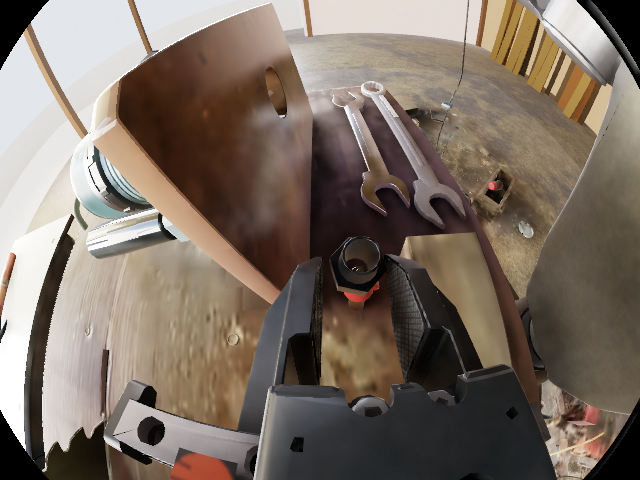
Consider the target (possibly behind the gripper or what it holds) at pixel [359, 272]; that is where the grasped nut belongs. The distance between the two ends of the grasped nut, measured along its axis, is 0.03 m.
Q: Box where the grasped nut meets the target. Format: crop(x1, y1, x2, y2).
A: crop(310, 200, 420, 310)
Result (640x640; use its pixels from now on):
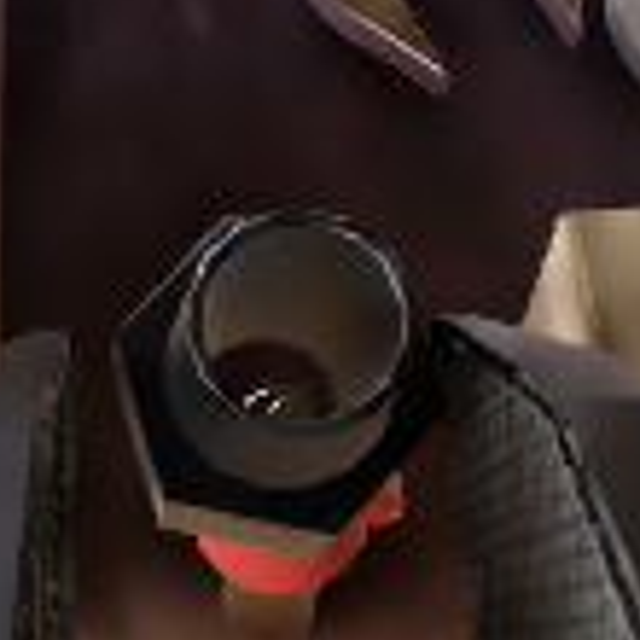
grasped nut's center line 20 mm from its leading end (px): (287, 357)

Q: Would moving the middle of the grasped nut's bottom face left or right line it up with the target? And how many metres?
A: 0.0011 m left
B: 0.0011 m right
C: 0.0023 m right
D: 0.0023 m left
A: C

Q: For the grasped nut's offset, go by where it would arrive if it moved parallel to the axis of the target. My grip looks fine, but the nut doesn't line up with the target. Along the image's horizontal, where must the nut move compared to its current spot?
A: To the right of it.
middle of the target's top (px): (290, 419)
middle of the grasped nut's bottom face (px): (263, 416)

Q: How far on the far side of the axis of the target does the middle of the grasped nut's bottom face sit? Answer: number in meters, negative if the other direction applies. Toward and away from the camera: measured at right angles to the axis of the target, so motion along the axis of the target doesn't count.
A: -0.0048

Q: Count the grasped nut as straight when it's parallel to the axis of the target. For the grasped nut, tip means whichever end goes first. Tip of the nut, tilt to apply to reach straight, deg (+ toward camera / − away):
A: 14°
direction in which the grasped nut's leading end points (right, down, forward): [0.05, 0.32, 0.95]
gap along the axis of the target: 0.0103 m

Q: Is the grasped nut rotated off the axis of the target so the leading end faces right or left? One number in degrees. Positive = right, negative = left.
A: -4
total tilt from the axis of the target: 14 deg
